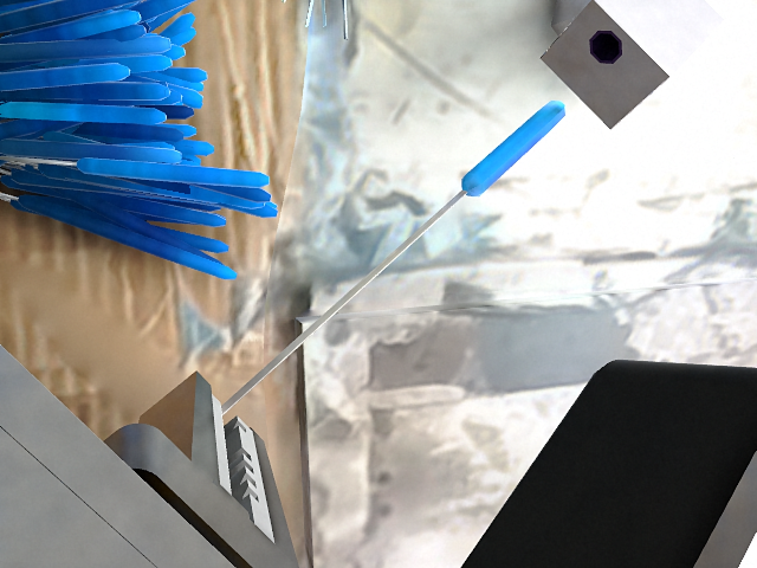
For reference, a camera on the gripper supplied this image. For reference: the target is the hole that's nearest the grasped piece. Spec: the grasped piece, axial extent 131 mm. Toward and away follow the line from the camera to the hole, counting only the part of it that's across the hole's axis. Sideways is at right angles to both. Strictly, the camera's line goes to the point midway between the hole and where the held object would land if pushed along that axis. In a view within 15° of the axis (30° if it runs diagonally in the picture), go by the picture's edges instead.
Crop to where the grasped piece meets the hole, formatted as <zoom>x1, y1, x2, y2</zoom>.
<zoom>480, 0, 660, 180</zoom>
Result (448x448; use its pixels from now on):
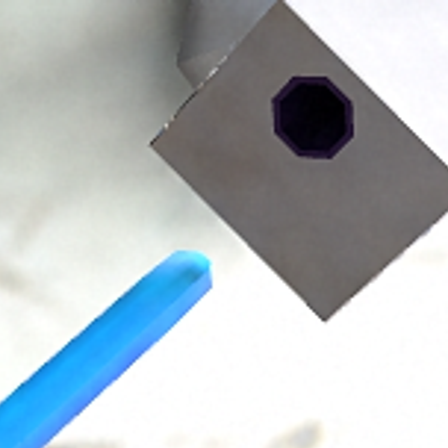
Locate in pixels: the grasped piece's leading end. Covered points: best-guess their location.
[199, 265]
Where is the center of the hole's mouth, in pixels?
[312, 117]
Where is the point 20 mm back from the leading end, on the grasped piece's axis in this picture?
[101, 353]
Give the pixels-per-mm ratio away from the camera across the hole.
8.0
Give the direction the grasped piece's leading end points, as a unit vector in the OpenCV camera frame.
[0.61, -0.56, 0.56]
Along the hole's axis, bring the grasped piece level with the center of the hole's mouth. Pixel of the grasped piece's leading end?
[330, 142]
